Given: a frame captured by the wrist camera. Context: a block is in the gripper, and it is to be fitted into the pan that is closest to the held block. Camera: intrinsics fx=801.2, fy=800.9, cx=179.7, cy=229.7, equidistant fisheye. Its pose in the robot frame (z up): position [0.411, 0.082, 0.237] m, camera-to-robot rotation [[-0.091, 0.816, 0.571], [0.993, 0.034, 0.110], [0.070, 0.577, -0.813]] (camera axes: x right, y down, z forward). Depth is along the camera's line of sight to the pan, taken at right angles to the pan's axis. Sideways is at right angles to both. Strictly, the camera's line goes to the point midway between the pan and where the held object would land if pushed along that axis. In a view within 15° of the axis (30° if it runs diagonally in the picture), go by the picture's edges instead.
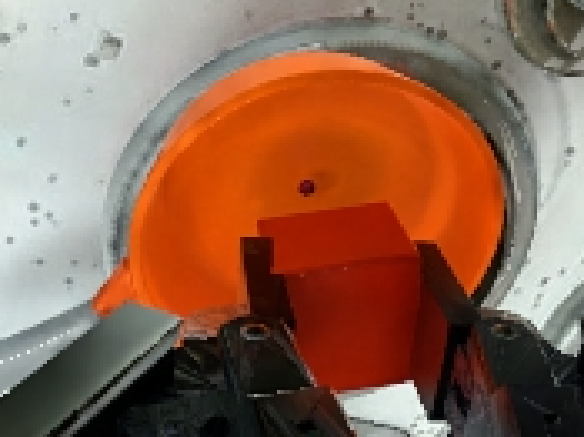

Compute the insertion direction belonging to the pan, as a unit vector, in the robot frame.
[0.00, 0.00, -1.00]
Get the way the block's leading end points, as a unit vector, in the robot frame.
[0.20, 0.11, -0.97]
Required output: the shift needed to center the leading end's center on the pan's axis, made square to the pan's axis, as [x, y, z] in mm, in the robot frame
[-0.2, 0.3, 0.0]
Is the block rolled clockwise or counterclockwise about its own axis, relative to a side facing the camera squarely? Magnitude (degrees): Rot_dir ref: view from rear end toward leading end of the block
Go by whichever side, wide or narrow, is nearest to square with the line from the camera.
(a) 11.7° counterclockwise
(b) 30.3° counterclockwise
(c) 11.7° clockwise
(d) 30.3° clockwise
c
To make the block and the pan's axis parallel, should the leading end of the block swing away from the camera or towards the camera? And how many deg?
13.3° towards
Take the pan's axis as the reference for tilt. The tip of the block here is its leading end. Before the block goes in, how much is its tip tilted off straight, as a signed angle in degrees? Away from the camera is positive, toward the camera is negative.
+13.3°
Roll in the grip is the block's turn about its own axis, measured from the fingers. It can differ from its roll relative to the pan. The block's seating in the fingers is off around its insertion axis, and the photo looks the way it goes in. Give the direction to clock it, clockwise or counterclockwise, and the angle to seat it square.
clockwise, 10.1°
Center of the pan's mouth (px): (322, 246)
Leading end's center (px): (328, 268)
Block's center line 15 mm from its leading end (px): (338, 299)
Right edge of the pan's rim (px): (490, 185)
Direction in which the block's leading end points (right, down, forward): [0.02, -0.39, 0.92]
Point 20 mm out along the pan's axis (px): (342, 302)
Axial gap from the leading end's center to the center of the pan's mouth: 7.8 mm
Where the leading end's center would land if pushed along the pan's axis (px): (321, 247)
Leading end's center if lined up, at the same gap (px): (330, 267)
